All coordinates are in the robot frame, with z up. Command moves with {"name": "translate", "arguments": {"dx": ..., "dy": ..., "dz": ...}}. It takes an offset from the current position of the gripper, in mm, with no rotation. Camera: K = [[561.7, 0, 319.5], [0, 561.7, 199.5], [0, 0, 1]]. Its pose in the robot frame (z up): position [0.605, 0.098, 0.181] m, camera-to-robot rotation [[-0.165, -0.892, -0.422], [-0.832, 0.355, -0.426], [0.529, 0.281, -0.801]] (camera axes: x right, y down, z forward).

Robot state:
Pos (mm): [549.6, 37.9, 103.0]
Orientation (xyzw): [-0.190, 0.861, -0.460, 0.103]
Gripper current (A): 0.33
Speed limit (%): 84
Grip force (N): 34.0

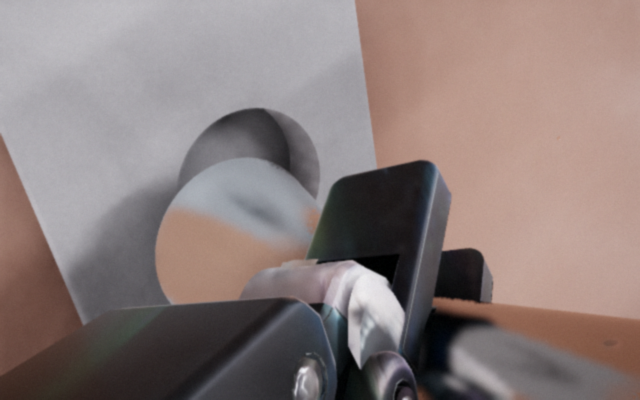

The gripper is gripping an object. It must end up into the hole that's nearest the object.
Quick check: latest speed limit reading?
84%

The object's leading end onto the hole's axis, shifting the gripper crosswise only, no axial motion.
{"name": "translate", "arguments": {"dx": 3.5, "dy": -15.5, "dz": 0.0}}
